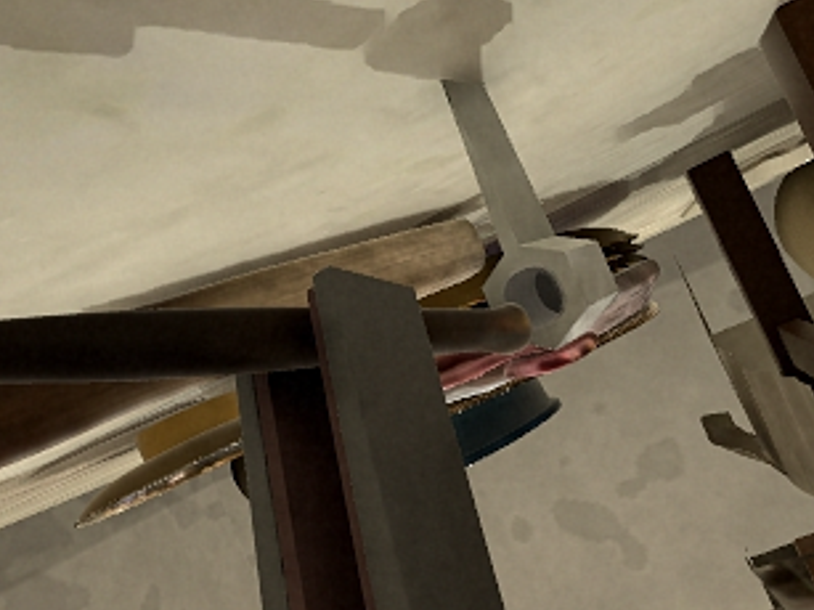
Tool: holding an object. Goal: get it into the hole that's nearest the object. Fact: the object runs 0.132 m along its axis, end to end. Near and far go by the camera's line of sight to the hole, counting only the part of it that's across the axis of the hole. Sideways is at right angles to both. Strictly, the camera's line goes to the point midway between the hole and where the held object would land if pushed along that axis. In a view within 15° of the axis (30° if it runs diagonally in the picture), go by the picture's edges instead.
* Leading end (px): [511, 329]
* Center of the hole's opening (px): [532, 297]
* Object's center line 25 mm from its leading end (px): [449, 331]
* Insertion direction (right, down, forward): [0.53, -0.18, 0.83]
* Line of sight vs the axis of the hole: 25°
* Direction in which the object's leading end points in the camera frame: [0.59, -0.01, 0.80]
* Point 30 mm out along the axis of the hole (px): [472, 322]
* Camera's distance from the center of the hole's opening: 17.4 cm
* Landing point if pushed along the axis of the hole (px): [525, 322]
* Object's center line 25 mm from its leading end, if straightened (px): [458, 354]
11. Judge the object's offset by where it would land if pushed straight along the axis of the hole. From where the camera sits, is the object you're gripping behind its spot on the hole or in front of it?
Behind
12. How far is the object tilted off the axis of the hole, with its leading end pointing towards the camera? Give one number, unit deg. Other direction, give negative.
0
